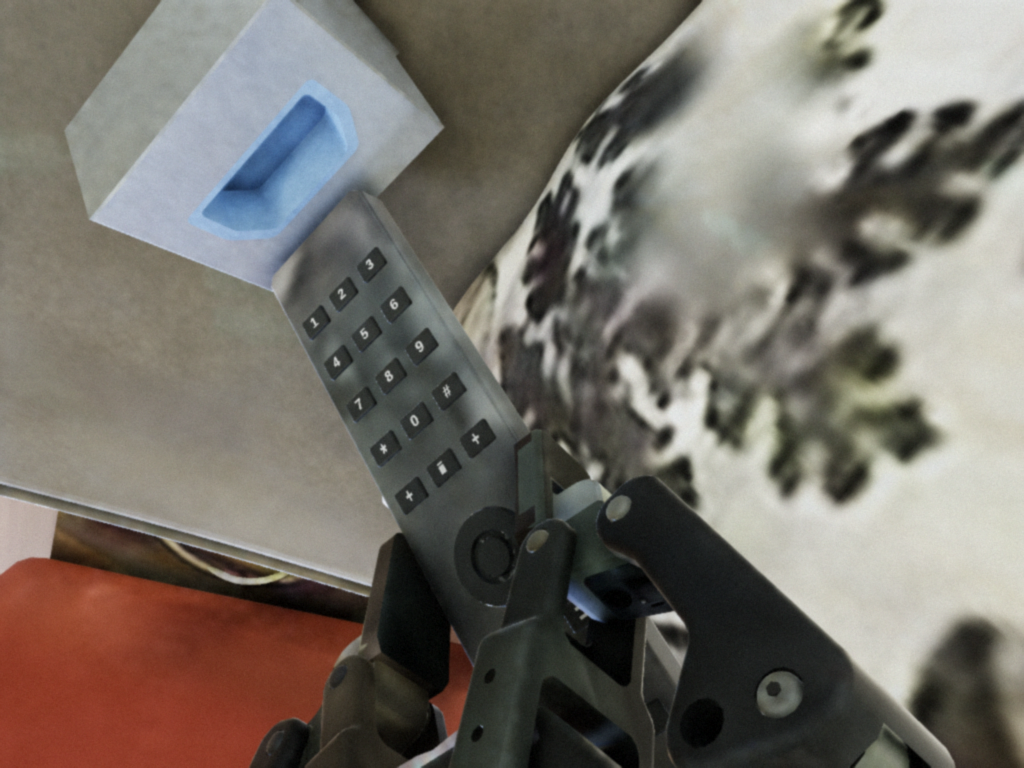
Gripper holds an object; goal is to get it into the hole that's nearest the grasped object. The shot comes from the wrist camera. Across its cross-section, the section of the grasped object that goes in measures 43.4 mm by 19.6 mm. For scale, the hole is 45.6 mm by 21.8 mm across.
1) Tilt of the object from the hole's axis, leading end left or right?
Left
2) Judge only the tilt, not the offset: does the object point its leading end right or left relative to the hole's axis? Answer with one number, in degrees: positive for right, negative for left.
-4
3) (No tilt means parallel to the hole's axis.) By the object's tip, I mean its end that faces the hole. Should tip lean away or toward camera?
away
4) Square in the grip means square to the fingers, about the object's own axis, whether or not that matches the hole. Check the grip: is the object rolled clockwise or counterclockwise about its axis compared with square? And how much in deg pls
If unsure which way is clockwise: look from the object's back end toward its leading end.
Counterclockwise, 1°
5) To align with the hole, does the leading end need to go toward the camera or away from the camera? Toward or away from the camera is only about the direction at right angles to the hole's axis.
Toward
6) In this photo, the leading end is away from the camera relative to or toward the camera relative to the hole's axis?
Away
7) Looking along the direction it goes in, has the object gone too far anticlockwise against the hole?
Yes
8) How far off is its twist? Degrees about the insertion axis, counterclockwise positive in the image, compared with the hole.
+2
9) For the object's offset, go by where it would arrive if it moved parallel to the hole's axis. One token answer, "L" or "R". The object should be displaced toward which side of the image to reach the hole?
L
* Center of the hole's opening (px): (282, 173)
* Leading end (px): (332, 243)
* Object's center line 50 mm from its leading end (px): (405, 365)
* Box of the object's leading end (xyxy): [270, 187, 382, 288]
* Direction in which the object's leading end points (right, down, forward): [-0.52, -0.77, 0.36]
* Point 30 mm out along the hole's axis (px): (318, 246)
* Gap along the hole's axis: 2.1 mm
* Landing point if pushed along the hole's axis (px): (329, 239)
